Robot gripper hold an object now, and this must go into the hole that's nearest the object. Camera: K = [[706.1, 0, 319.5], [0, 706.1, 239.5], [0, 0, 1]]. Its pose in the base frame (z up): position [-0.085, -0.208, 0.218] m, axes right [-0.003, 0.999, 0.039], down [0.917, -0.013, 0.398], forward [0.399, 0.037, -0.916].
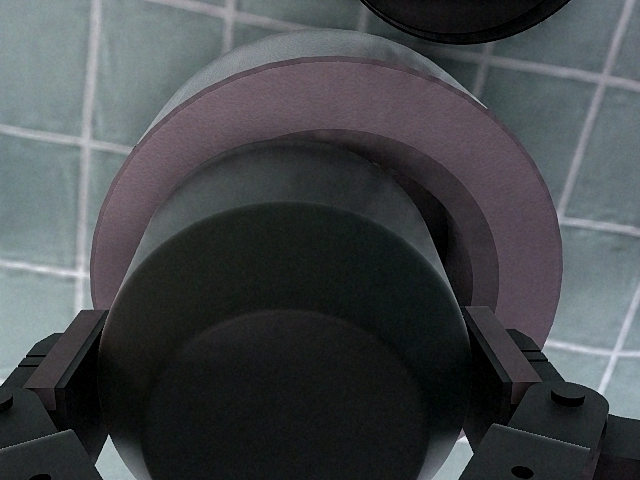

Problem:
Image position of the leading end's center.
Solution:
x=288, y=288
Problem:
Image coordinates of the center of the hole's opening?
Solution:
x=329, y=296
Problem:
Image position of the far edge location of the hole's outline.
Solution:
x=334, y=414
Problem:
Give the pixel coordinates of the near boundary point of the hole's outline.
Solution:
x=323, y=157
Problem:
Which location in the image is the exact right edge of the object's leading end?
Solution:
x=438, y=280
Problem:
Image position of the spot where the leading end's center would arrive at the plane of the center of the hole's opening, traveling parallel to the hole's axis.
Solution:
x=288, y=276
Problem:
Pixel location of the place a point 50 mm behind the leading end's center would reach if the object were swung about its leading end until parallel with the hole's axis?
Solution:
x=287, y=411
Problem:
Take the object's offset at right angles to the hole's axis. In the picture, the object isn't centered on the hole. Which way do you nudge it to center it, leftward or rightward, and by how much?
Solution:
Rightward, 10 mm
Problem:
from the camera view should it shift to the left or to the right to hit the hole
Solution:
to the right
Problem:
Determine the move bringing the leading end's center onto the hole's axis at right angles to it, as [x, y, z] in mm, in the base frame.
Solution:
[6.2, 10.7, 0.0]
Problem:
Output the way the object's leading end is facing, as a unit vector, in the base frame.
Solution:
[0.11, 0.00, -0.99]
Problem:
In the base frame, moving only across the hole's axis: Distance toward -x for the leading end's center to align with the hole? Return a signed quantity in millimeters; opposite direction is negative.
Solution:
-6
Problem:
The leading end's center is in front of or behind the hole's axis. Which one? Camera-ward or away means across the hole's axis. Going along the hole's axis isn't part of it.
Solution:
in front
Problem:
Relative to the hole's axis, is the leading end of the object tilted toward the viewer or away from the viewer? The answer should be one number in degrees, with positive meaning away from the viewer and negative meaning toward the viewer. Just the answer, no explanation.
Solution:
6
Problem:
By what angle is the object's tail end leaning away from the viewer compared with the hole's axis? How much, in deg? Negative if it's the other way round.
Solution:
-6
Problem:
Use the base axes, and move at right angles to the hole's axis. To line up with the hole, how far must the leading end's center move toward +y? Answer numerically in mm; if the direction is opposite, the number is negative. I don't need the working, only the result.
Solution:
11
